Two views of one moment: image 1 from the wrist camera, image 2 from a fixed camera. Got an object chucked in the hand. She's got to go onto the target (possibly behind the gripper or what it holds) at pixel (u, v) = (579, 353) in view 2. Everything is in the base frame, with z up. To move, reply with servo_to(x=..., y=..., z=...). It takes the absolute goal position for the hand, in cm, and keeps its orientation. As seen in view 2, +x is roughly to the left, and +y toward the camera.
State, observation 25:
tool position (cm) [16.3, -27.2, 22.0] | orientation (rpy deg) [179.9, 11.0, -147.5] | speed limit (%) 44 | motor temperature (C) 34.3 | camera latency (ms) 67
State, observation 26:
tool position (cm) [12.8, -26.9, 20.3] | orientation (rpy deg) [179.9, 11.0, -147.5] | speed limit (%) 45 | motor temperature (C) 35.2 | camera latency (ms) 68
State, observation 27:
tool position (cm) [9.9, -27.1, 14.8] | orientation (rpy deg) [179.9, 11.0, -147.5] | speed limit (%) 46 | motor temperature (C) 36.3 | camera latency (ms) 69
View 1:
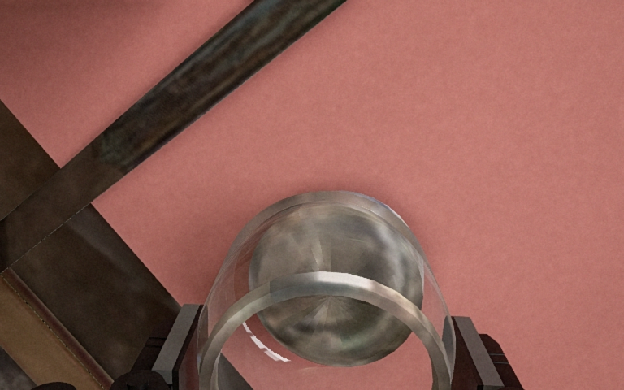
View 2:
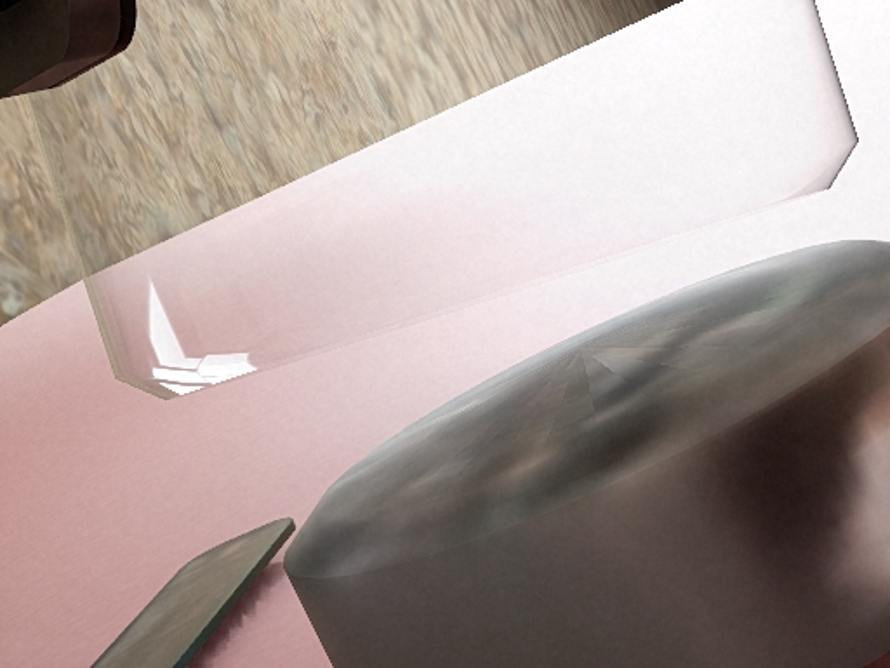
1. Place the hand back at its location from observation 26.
servo_to(x=12.8, y=-26.9, z=20.3)
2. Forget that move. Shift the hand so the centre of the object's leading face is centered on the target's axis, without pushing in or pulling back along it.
servo_to(x=9.5, y=-26.5, z=14.8)
